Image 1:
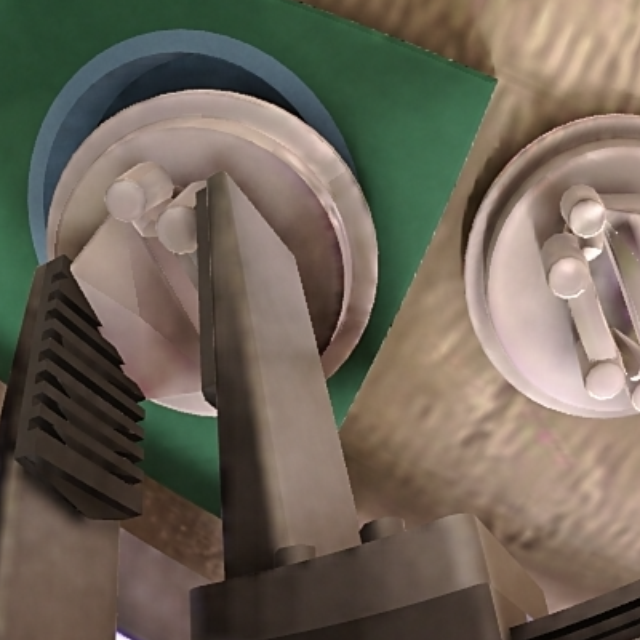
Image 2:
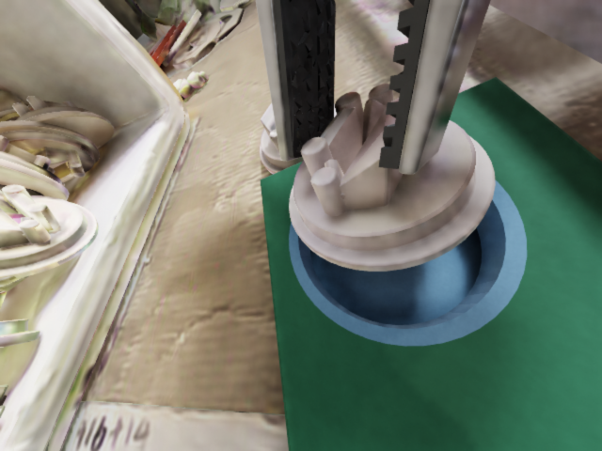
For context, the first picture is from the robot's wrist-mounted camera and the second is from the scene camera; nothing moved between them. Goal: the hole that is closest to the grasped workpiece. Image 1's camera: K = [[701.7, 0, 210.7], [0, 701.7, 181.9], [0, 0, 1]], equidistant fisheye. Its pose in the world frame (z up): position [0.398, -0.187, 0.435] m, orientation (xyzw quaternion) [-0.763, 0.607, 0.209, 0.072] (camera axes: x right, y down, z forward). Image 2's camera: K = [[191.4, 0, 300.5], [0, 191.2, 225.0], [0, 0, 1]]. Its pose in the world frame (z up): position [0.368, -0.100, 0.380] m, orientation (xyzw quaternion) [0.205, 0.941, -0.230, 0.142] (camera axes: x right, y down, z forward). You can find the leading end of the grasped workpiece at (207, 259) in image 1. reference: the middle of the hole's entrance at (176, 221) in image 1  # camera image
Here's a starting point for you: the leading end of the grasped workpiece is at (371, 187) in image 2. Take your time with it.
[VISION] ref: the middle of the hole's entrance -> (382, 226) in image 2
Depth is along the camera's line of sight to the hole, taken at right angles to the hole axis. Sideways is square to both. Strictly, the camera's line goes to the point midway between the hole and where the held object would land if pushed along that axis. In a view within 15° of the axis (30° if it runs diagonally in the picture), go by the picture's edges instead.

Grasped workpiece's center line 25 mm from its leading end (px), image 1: (171, 303)
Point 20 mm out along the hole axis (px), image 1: (130, 240)
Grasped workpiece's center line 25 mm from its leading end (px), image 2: (360, 130)
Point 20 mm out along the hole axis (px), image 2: (382, 202)
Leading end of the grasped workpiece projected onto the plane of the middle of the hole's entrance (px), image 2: (372, 200)
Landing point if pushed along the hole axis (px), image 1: (226, 248)
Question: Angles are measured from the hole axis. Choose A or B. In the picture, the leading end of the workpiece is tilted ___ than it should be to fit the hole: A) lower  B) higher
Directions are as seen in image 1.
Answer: B
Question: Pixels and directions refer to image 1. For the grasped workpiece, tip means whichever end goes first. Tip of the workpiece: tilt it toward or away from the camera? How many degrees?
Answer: Toward, 8°
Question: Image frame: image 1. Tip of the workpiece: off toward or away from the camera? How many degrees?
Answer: Away, 8°
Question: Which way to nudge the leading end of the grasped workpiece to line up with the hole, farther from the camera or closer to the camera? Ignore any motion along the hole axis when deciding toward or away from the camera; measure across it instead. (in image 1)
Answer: Farther
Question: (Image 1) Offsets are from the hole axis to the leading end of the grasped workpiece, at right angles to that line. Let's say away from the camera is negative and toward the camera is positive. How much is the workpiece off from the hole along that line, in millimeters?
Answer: +7.9 mm
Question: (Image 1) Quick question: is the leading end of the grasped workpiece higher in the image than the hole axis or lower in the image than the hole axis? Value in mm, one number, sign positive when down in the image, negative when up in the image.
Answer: 10.0
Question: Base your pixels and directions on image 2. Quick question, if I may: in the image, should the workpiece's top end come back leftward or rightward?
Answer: It should come back 4° rightward.
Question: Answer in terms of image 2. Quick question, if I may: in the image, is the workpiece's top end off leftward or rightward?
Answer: It is off 4° leftward.
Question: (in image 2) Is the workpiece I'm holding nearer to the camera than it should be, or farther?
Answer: It's farther than it should be.
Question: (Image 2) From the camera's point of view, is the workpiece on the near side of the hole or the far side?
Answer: The far side.
